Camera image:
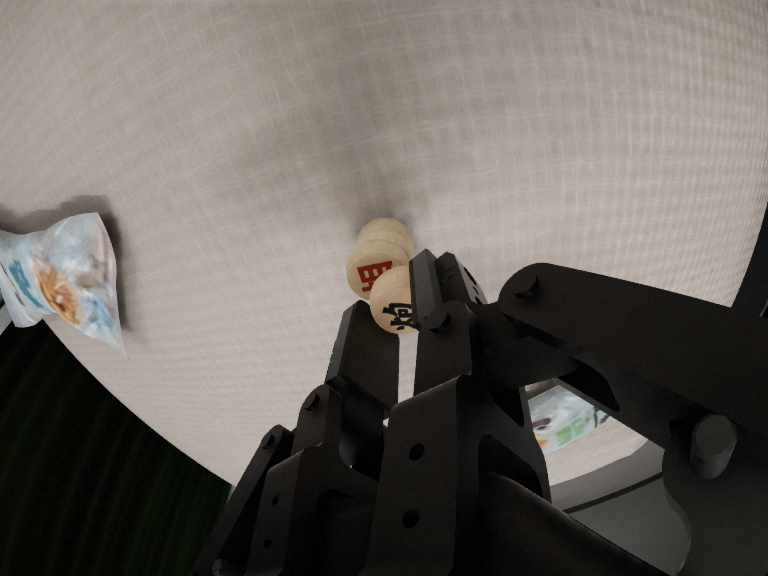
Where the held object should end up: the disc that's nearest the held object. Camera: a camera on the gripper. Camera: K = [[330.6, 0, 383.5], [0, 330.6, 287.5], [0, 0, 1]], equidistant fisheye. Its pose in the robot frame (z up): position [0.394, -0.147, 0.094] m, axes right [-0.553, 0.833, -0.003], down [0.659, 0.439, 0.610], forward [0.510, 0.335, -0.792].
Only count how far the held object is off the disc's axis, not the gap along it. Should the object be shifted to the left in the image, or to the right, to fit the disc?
It should be shifted to the left.
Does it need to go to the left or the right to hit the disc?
left
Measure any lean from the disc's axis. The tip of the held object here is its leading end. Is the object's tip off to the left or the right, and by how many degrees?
The left, 4.3°
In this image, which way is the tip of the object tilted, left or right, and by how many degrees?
Left, 4.3 degrees
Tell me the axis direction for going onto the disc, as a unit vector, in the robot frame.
[0.00, 0.00, -1.00]
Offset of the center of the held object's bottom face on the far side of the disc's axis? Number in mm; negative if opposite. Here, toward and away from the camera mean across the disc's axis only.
1
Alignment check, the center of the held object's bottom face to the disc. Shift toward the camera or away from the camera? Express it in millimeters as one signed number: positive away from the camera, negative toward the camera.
-1
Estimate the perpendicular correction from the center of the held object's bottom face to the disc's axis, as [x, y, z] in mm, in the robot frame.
[4.6, -8.0, 0.0]
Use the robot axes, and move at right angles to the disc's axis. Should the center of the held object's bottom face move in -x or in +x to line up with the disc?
+x
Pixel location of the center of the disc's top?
(377, 279)
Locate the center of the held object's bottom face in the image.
(403, 291)
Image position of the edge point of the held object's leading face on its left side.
(370, 293)
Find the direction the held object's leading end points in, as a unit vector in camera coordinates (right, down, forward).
[-0.07, -0.61, 0.79]
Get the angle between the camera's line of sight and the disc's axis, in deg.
36.1°
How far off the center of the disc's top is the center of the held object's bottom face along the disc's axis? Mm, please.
6 mm
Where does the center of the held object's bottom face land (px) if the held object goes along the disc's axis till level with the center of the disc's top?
(402, 280)
